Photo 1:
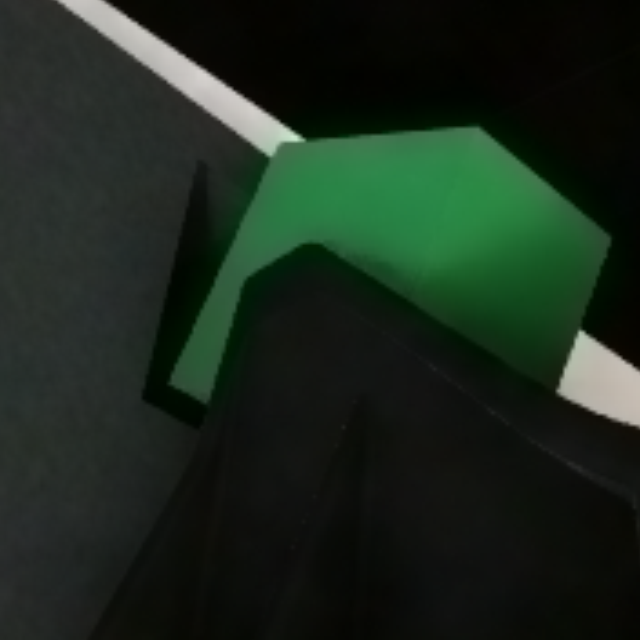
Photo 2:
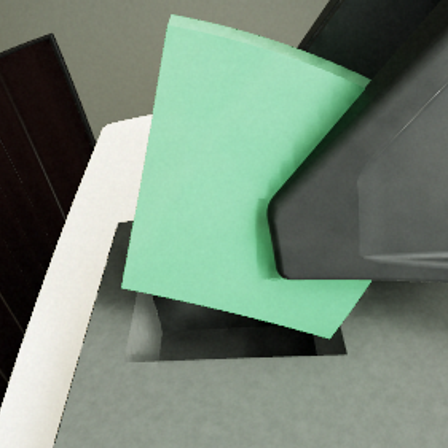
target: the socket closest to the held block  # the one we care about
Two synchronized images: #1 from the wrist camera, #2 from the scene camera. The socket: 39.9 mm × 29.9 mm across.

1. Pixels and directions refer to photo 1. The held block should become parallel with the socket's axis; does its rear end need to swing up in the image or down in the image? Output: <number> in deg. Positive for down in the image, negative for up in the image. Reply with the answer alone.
-16

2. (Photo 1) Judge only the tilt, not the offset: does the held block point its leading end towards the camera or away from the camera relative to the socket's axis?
away

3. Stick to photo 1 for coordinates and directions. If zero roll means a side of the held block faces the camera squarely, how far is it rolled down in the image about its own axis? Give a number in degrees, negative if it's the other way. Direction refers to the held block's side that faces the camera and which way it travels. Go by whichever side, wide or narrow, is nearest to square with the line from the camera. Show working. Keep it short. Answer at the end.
Across its leading end, its midline runs from (241, 423) to (344, 189)
Square to the camera, that would run from (281, 434) to (307, 174)
So it's rolled about 22° up in the image
=> -22

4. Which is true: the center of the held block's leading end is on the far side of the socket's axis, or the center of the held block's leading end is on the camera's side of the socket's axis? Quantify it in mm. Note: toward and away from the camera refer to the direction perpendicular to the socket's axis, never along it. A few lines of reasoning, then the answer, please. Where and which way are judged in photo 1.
Photo 1: leading end at (294, 303), socket at (250, 319)
Photo 2: leading end at (229, 262), socket at (232, 299)
Let g be the gap along the axis, d the offset away from photo 1's camera, and s the offset downward in photo 1
s ≈ 0.3 mm
In photo 1 it looks 6.6 mm out along the axis: 0.74 g + 0.68 d = 6.6
In photo 2 it looks 0.2 mm across the axis (right is positive): -0.68 d + 0.74 s = 0.2
Solving: g = 8.9 mm, d = 0.0 mm
=> 0.0 mm

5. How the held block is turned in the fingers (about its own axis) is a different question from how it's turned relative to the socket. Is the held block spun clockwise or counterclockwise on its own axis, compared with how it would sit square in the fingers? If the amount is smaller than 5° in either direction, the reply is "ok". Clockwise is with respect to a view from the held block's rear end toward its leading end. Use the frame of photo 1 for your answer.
ok
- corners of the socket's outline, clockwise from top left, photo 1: (198, 158), (337, 256), (304, 488), (141, 399)
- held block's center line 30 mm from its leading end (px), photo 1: (442, 318)
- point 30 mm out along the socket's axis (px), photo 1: (409, 252)
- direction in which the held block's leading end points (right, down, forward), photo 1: [-0.59, 0.00, 0.81]
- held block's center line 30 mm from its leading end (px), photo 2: (285, 109)
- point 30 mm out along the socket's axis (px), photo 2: (211, 155)
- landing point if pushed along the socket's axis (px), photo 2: (233, 298)
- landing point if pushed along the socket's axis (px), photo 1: (251, 321)
